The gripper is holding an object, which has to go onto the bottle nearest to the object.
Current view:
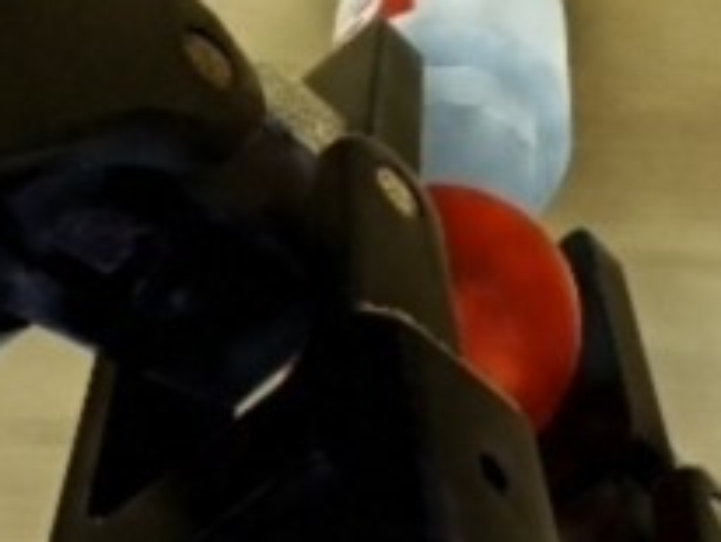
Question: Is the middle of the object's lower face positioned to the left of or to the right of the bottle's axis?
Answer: Left

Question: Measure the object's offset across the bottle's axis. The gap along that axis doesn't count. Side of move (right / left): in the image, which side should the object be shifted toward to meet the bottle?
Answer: Right
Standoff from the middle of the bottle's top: 17.9 mm
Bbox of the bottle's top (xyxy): [347, 101, 541, 273]

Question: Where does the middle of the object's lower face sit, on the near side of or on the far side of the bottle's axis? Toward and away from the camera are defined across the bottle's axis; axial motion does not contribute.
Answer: Far side
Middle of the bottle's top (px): (444, 189)
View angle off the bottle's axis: 29.1°
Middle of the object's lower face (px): (429, 311)
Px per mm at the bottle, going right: 8.8

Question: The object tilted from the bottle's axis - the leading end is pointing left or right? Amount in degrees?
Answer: 1.2° left
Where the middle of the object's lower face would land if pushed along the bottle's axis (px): (434, 219)
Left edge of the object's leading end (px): (279, 306)
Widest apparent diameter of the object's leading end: 298 px
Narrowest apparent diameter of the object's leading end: 253 px
